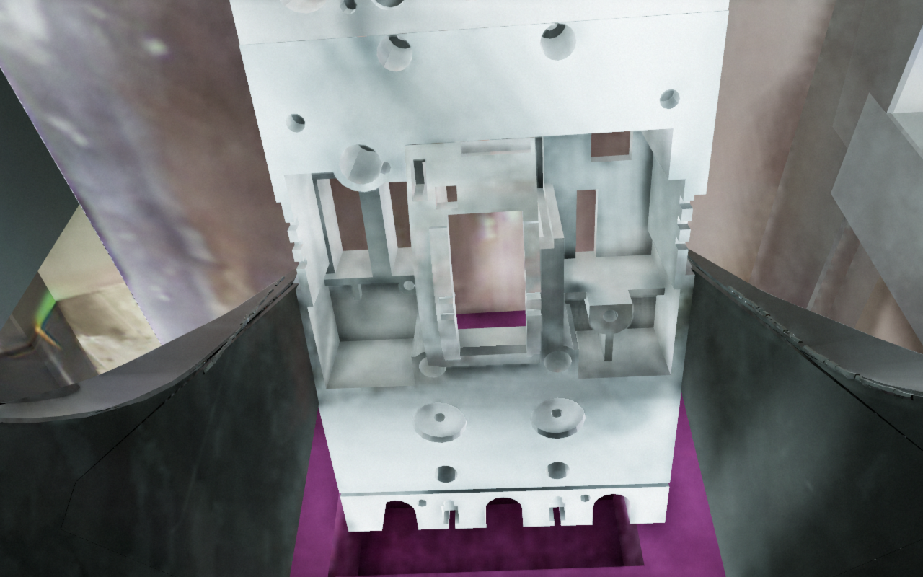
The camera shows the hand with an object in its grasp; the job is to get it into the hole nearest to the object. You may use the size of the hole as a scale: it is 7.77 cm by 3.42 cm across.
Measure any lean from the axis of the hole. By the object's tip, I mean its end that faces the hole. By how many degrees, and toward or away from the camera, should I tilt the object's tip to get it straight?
13 degrees, away from the camera.
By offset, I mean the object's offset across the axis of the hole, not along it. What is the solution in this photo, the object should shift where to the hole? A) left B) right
A
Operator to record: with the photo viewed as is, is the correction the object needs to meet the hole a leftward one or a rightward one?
Leftward
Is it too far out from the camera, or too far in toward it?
Too far out from the camera, 2.7 mm.
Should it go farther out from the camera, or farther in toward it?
Farther in toward the camera, 2.7 mm.
